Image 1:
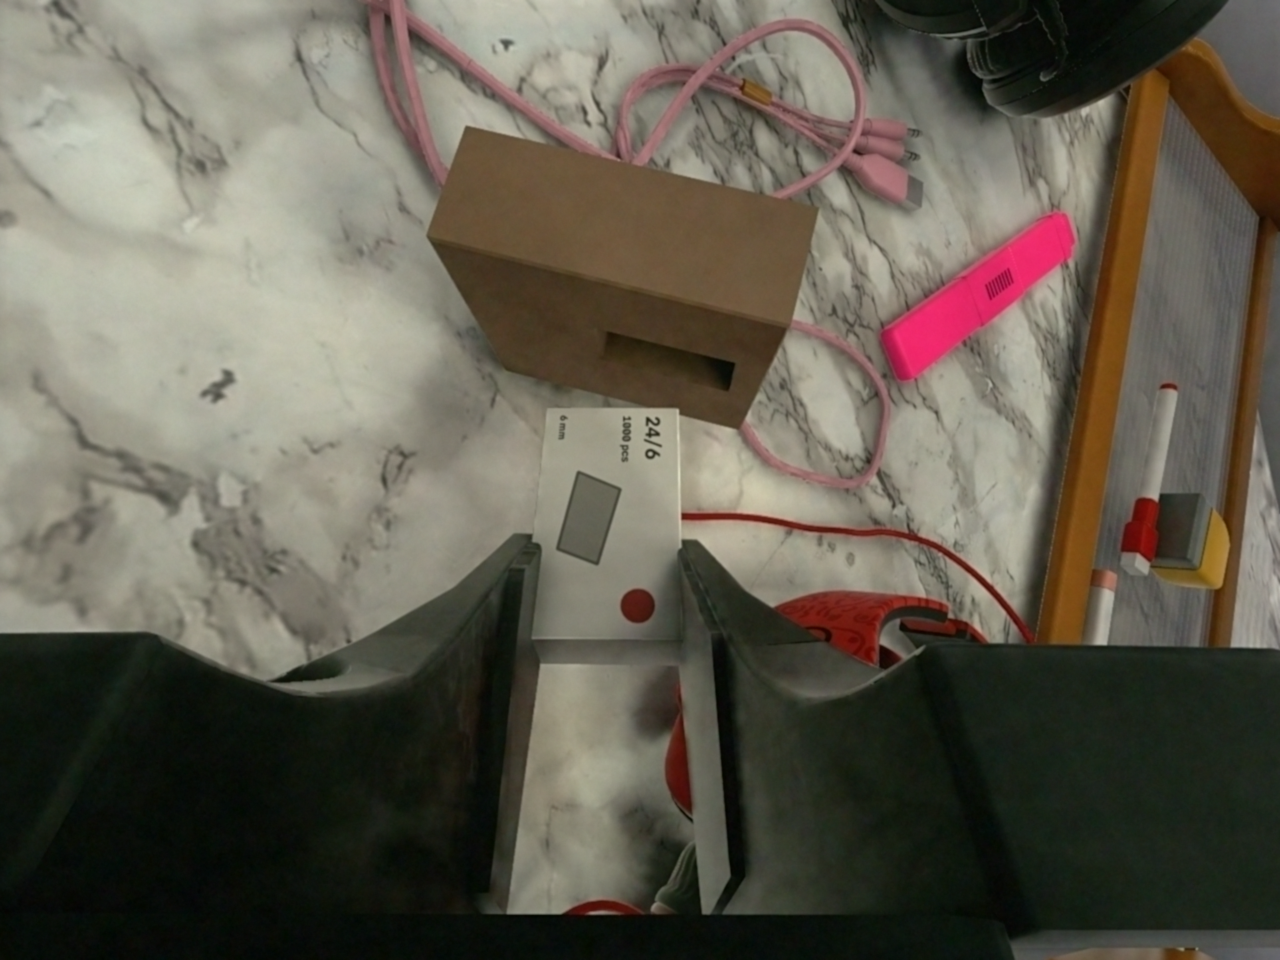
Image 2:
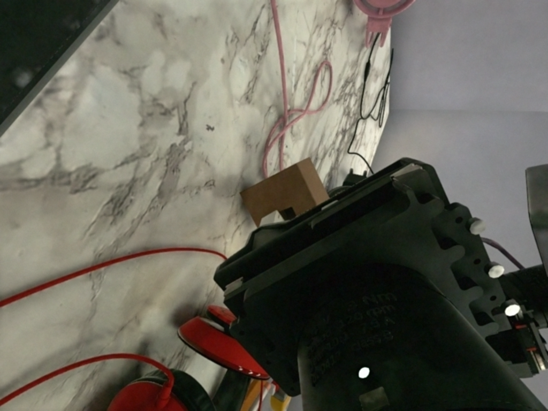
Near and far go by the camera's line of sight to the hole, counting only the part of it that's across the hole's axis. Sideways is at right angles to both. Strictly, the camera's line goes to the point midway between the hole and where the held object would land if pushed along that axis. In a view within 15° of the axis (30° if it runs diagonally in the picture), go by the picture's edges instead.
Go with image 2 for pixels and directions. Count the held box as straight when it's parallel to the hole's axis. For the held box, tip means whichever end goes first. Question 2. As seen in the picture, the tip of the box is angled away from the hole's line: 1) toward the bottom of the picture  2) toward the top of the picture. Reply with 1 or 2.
2

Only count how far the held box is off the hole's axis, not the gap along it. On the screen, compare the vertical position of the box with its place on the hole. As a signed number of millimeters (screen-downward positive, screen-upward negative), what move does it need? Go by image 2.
+6.5 mm

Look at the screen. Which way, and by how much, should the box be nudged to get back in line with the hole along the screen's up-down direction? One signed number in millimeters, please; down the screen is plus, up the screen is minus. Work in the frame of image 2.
+6.5 mm

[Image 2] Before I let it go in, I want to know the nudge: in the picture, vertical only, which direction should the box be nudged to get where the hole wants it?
Down

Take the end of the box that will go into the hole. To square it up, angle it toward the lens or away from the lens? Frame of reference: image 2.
Toward the lens

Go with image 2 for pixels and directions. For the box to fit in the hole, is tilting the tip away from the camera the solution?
No

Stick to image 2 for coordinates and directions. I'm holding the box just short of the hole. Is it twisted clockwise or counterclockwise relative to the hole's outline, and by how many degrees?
Counterclockwise, 2 degrees.
